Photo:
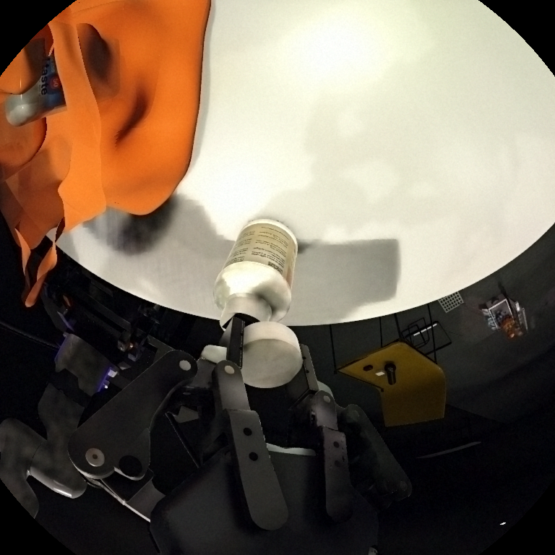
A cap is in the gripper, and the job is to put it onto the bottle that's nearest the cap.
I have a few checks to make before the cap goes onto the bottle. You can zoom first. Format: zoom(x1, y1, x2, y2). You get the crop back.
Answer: zoom(180, 250, 340, 410)
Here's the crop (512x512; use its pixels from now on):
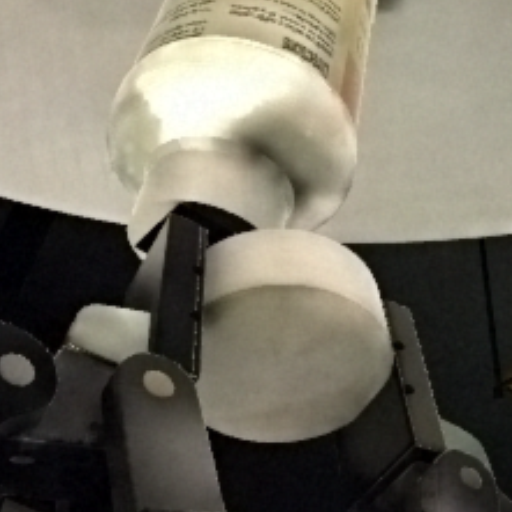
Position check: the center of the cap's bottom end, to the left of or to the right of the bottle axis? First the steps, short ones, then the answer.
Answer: Leading end at (275, 314), bottle at (200, 249)
Gap along the axis ≈ 12.6 mm
Pushed straight on, it lands at (286, 259)
Its miss has a component of 85.6 px to the right
Scale that way ≈ 5.08 px/mm
Offset = 85.6 / 5.08 = 16.9 mm
=> Right
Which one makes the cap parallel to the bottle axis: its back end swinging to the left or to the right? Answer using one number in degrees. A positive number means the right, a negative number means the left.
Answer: -8
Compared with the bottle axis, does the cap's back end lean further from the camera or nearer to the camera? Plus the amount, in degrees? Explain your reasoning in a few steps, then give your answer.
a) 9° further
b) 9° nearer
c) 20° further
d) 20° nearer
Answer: If it were straight, the cap would be seen about 61° from end-on
It's seen about 41° from end-on
Its back end leans 61 - 41 = 20° nearer to the camera, so its leading end points further from the camera
=> d
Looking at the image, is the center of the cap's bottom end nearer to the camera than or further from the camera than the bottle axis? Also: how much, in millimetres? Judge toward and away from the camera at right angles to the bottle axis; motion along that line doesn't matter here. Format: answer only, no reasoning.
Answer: 3.7 mm nearer
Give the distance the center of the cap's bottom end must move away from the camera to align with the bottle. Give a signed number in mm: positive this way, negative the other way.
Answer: 3.7
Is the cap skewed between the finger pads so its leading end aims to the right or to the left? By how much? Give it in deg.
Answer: 0°
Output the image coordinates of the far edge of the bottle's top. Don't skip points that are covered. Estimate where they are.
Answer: (194, 288)
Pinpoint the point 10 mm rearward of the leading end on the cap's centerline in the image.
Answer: (278, 351)
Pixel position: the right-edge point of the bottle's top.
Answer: (276, 268)
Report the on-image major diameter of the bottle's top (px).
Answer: 154
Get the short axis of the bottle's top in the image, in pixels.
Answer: 83
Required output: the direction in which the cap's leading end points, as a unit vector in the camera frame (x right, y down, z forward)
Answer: [-0.09, -0.40, 0.91]
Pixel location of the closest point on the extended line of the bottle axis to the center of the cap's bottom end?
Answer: (185, 302)
